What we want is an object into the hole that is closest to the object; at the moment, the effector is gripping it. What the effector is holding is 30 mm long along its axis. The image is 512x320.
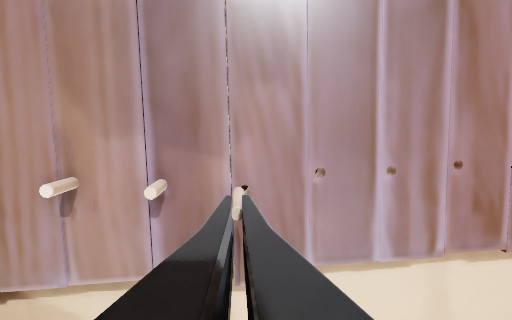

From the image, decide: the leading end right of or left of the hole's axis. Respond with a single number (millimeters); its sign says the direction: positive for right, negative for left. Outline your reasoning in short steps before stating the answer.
Leading end at (238, 192), hole at (244, 190)
Gap along the axis ≈ 6.0 mm
Pushed straight in, it lands at (237, 189)
Its miss has a component of 6.8 px left
Scale that way ≈ 1.98 px/mm
Offset = 6.8 / 1.98 = 3.4 mm
Answer: -3.4
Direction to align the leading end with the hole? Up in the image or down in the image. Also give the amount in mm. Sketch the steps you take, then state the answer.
Leading end at (238, 192), hole at (244, 190)
Gap along the axis ≈ 6.0 mm
Pushed straight in, it lands at (237, 189)
Its miss has a component of 1.0 px up in the image
Scale that way ≈ 1.95 px/mm
Offset = 1.0 / 1.95 = 0.5 mm
Answer: Down, 0.5 mm
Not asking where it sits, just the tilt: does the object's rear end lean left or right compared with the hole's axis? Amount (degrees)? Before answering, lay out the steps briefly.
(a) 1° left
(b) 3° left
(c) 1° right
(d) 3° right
Leading end at (238, 192)
30 mm back along its center line: (237, 213)
If it were straight, that would be at (241, 208)
The difference has a component of 4.7 px left
At about 2.68 px/mm, that's 4.7 / 2.68 = 1.8 mm
Its rear end leans asin(1.8 / 30) = 3° that way, so its leading end points right
Answer: b
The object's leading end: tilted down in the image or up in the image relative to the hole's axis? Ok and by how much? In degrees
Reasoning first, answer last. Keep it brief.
Leading end at (238, 192)
30 mm back along its center line: (237, 213)
If it were straight, that would be at (241, 208)
The difference has a component of 5.2 px down in the image
At about 2.62 px/mm, that's 5.2 / 2.62 = 2.0 mm
Its rear end leans asin(2.0 / 30) = 4° that way, so its leading end points up in the image
Answer: Up, 4°
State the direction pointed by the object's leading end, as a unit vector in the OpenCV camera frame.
[-0.05, -0.16, 0.99]
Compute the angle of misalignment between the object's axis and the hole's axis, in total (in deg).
5°
